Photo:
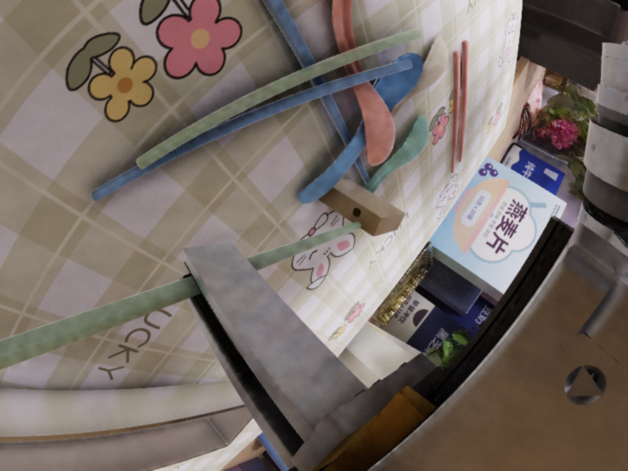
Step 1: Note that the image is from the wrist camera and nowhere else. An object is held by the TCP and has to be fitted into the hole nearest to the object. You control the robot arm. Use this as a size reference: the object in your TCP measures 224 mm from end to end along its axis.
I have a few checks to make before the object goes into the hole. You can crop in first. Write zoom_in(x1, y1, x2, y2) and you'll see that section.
zoom_in(300, 180, 400, 280)
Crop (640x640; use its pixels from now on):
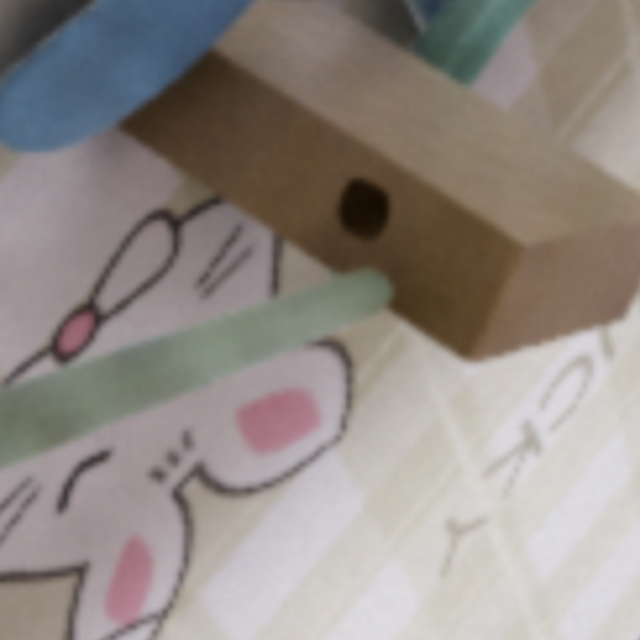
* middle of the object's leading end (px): (375, 290)
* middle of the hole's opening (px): (363, 209)
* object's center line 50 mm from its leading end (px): (111, 387)
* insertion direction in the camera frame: [0.65, -0.14, 0.75]
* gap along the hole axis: 2.3 mm
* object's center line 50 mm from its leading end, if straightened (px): (77, 354)
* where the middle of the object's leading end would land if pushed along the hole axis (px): (386, 287)
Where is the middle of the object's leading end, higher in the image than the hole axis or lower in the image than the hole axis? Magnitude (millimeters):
lower, 9.0 mm
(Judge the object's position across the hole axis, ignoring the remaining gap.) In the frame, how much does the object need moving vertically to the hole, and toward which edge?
9.0 mm, toward the top edge
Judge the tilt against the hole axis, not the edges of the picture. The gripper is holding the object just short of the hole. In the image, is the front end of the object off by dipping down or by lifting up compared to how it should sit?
up
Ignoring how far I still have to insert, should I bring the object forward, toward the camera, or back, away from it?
I should bring it back.
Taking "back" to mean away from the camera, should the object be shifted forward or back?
back
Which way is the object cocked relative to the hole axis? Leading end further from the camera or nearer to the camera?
further
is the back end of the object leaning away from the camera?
no
